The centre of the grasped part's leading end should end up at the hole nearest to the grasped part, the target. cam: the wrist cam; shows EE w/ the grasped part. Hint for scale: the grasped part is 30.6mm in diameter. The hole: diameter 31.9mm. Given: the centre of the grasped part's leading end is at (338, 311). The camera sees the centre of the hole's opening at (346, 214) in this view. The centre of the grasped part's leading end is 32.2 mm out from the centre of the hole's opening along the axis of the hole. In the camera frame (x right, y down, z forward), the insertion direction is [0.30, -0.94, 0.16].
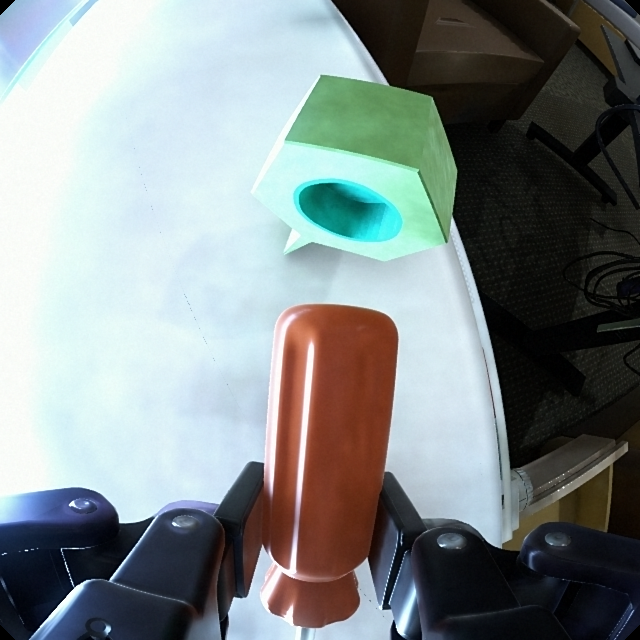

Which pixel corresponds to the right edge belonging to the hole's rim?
(395, 230)
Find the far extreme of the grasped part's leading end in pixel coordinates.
(334, 318)
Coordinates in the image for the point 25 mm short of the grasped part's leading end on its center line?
(329, 412)
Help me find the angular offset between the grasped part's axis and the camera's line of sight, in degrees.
81.5
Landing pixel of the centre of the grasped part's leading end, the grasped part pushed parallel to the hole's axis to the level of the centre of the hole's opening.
(370, 204)
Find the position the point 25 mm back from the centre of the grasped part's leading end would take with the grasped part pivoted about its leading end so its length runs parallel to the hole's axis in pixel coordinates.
(308, 409)
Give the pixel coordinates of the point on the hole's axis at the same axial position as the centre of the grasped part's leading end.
(315, 311)
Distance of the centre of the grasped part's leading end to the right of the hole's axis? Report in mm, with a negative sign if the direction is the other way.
5.8
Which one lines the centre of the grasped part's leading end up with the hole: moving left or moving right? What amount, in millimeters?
5.8 mm left
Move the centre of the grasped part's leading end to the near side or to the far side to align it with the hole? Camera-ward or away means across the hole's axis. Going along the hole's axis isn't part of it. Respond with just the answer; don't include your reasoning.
far side
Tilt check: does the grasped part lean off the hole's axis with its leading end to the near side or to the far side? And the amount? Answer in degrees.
2.7 deg to the near side
